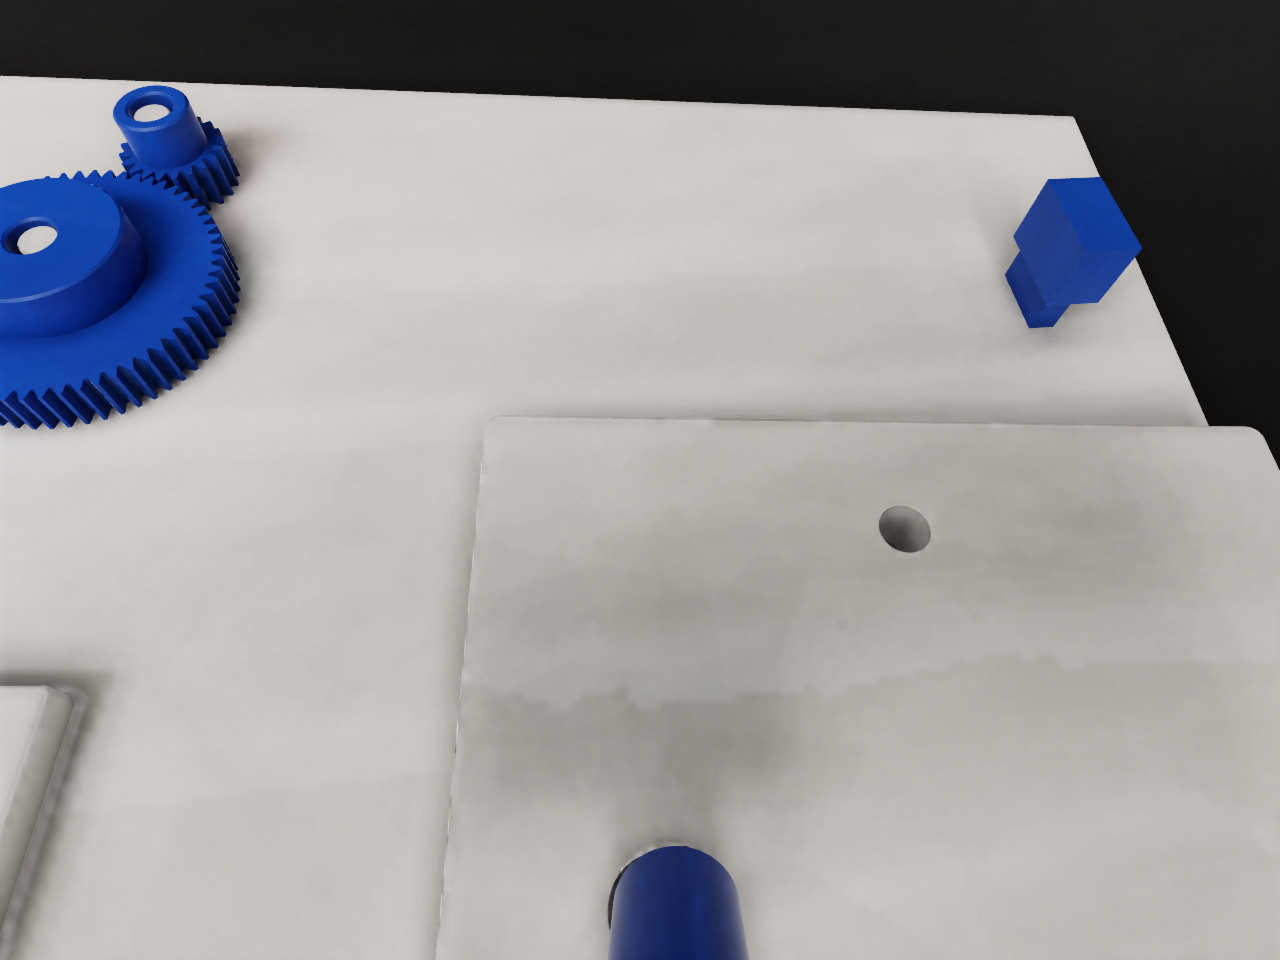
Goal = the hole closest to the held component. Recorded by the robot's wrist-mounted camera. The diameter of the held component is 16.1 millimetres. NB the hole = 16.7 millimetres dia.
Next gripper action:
Tilt the held component's back end 4 deg right and 31 deg up in the image, pivoting on its leading end. Then guide it straight in.

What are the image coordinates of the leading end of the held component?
[676, 906]

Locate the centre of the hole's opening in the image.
[669, 911]

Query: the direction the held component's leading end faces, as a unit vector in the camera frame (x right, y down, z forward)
[0.03, -0.03, 1.00]

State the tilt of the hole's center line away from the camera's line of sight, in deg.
5 deg

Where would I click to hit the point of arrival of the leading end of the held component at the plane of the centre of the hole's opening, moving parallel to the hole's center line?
[670, 907]
